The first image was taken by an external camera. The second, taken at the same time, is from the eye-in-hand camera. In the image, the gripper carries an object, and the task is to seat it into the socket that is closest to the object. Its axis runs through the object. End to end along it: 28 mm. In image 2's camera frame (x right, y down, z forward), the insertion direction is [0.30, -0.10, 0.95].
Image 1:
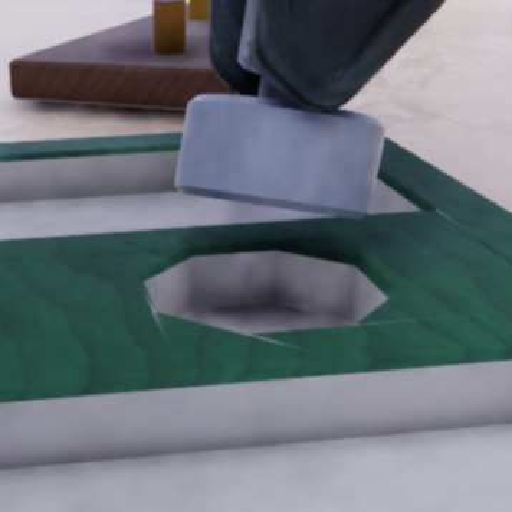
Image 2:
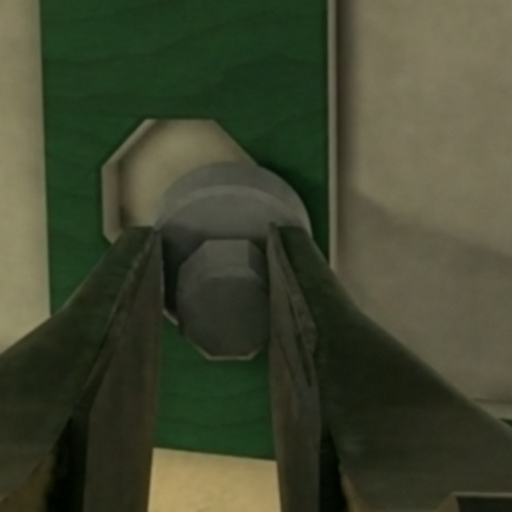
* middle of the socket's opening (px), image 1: [262, 282]
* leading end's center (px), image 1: [269, 206]
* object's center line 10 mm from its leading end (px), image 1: [283, 129]
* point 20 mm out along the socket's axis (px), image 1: [270, 123]
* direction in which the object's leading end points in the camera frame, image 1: [-0.14, 0.96, 0.22]
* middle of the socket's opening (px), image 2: [179, 204]
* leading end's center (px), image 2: [229, 234]
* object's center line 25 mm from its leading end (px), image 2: [228, 307]
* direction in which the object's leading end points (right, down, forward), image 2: [0.06, -0.30, 0.95]
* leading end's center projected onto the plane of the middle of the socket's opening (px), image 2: [239, 226]
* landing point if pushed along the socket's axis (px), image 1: [267, 254]
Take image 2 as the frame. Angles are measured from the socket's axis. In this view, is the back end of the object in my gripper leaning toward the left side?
No
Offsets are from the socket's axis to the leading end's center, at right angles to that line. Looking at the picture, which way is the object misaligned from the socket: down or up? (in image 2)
Down
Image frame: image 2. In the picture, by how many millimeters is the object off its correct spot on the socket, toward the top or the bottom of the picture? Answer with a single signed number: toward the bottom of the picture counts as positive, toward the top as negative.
+3.2 mm
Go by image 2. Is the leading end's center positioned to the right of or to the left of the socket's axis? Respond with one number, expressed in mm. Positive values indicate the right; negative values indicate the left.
10.5
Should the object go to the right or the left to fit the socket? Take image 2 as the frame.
It should go to the left.
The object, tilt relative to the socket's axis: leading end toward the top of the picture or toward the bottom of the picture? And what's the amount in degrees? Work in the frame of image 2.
up, 11°
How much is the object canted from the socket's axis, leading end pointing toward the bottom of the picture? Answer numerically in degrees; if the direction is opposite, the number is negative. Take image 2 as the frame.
-11
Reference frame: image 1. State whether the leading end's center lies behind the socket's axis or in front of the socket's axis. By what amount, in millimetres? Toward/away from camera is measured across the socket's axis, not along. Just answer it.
behind, 11.0 mm
